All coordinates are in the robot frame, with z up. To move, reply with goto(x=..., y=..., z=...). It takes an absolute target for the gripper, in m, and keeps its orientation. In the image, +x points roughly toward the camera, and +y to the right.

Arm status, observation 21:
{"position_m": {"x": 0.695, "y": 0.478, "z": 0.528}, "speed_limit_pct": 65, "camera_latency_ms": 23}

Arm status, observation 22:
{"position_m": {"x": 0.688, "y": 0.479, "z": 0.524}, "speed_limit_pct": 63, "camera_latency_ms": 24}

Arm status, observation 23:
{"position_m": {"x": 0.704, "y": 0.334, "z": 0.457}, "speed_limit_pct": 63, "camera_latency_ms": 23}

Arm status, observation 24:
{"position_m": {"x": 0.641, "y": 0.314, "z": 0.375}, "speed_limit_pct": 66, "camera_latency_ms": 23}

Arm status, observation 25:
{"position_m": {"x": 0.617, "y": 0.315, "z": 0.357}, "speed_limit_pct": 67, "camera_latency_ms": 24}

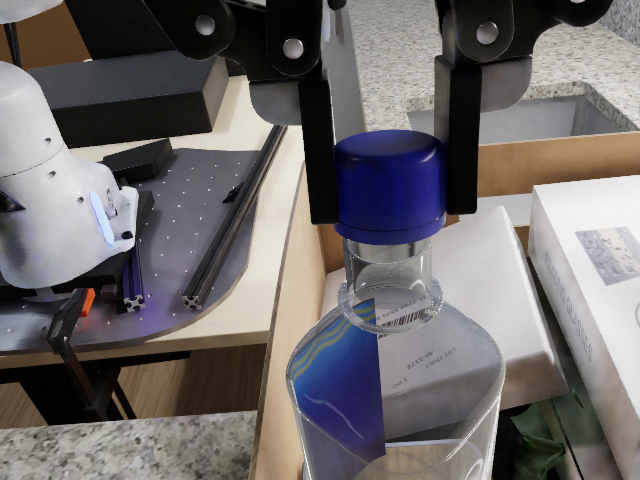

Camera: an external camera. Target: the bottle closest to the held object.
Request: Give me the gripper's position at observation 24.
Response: {"x": 0.641, "y": 0.314, "z": 0.375}
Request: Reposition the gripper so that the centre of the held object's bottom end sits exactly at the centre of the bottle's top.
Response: goto(x=0.615, y=0.314, z=0.350)
